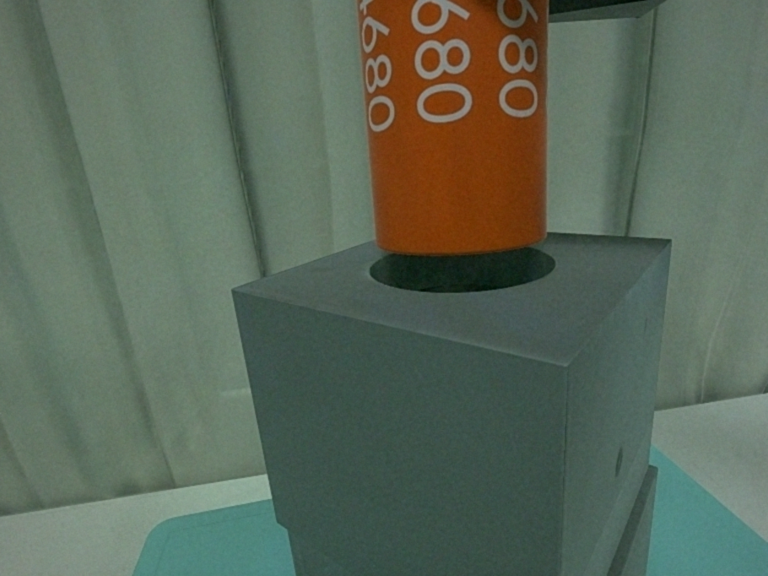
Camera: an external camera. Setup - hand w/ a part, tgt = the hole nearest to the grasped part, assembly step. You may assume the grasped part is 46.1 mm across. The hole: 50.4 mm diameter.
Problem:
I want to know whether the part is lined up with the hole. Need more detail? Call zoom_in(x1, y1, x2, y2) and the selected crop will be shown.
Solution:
zoom_in(250, 0, 650, 400)
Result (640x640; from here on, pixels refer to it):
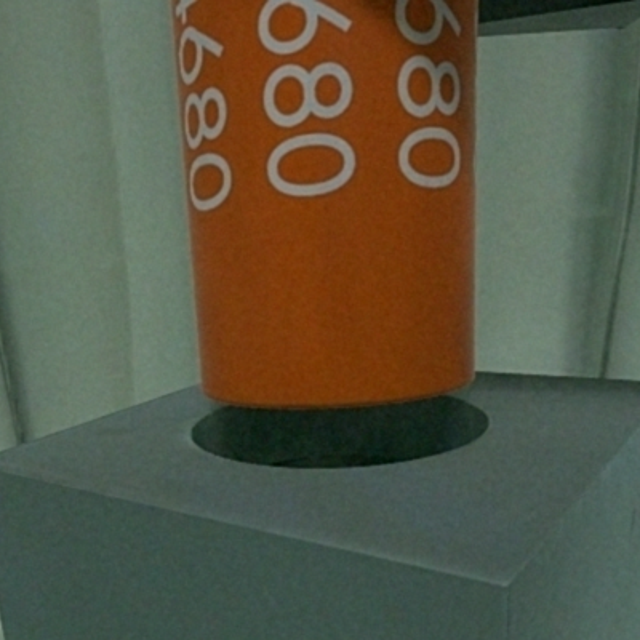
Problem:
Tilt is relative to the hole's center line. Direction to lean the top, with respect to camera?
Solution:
Toward the camera.
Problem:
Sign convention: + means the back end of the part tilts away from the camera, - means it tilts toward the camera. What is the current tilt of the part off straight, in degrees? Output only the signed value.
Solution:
+4
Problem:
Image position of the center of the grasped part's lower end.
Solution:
[334, 384]
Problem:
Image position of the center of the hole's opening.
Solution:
[335, 420]
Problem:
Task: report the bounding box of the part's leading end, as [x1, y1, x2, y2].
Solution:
[202, 365, 473, 410]
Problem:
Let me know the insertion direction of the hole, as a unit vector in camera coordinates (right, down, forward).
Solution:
[0.09, 0.95, 0.31]
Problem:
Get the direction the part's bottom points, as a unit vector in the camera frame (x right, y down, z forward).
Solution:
[0.08, 0.97, 0.24]
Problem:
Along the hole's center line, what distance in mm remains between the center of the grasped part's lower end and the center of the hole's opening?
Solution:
6.5 mm
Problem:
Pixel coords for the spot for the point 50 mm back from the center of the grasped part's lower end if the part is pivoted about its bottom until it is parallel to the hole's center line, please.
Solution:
[322, 65]
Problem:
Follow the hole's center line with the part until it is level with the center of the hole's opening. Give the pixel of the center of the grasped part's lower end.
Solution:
[335, 420]
